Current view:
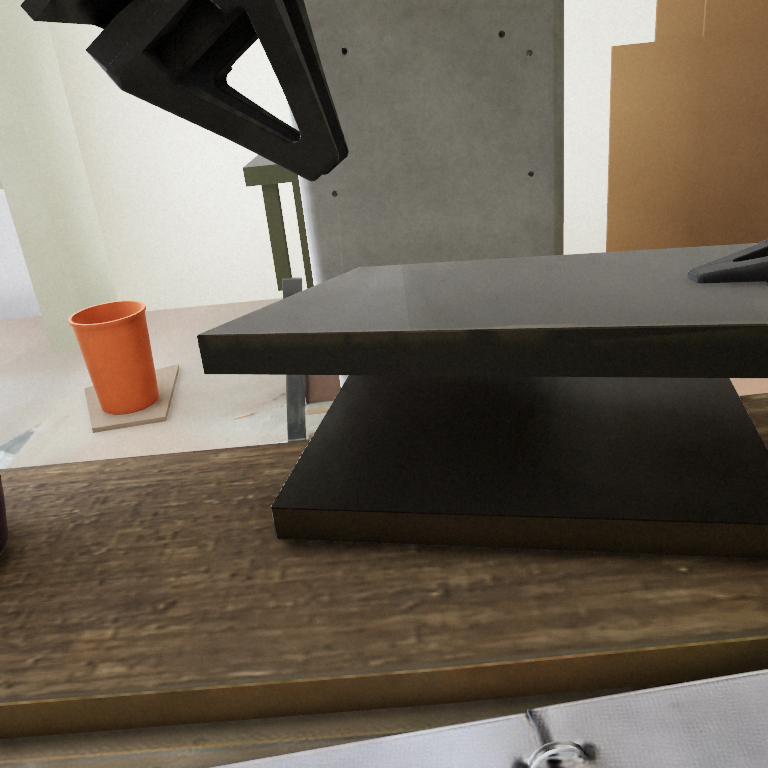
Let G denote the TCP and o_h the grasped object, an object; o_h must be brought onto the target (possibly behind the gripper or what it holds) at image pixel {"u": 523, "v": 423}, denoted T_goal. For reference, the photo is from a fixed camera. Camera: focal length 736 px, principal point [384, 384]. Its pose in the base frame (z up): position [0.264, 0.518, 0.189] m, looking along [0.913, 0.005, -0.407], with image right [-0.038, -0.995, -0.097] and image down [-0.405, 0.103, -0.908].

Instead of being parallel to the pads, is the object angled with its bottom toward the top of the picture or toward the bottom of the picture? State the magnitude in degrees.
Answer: down, 90°
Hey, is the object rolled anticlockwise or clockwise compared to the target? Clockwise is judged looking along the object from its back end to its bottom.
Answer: clockwise
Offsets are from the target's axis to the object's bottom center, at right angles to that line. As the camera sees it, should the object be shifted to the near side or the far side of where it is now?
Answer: the near side
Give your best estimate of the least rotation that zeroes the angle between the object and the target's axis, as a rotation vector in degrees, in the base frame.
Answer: [1, -7, 0]
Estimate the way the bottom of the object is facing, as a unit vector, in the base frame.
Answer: [-0.12, -0.02, -0.99]
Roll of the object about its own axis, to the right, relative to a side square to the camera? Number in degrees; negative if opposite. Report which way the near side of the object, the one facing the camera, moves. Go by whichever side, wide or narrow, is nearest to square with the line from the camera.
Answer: -16
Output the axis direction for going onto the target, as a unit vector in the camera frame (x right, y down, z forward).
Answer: [0.10, 0.91, 0.41]
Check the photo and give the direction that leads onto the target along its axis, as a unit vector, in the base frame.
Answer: [0.00, 0.00, -1.00]
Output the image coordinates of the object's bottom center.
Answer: [499, 322]
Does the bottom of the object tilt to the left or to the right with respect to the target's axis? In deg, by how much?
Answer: right, 2°
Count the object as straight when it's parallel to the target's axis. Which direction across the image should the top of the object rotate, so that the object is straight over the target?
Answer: Right
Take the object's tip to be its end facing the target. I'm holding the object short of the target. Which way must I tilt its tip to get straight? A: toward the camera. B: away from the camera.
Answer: B
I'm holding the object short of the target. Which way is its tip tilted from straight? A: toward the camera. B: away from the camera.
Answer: A
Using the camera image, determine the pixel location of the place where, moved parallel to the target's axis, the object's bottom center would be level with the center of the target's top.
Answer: [503, 419]
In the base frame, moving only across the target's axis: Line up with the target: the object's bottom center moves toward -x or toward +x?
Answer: -x
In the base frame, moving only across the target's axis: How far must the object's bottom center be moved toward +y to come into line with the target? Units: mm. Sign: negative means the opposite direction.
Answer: -8
